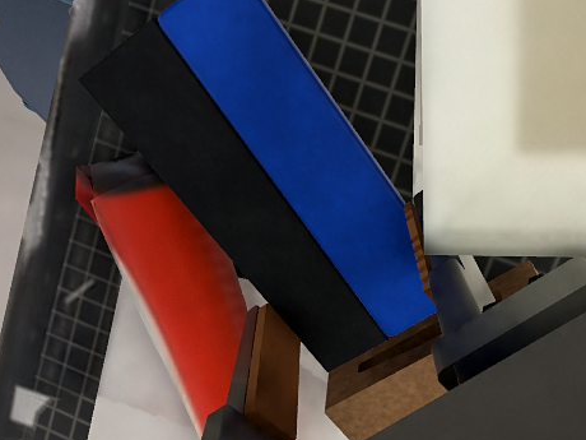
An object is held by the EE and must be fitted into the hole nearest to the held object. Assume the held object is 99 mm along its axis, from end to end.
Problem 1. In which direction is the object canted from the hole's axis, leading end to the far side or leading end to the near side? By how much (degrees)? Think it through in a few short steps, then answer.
If it were straight, the object would be seen about 60° from end-on
It's seen about 65° from end-on
Its back end leans 65 - 60 = 5° to the far side, so its leading end points to the near side
Answer: Near side, 5 deg
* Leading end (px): (394, 335)
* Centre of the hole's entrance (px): (427, 334)
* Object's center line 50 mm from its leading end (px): (285, 189)
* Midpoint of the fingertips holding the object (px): (350, 272)
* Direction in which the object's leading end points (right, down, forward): [0.55, 0.78, 0.29]
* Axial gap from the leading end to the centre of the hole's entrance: 7.5 mm
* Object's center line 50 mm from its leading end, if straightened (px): (283, 194)
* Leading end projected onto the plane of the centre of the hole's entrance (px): (408, 353)
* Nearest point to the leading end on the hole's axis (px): (413, 315)
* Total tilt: 5 deg
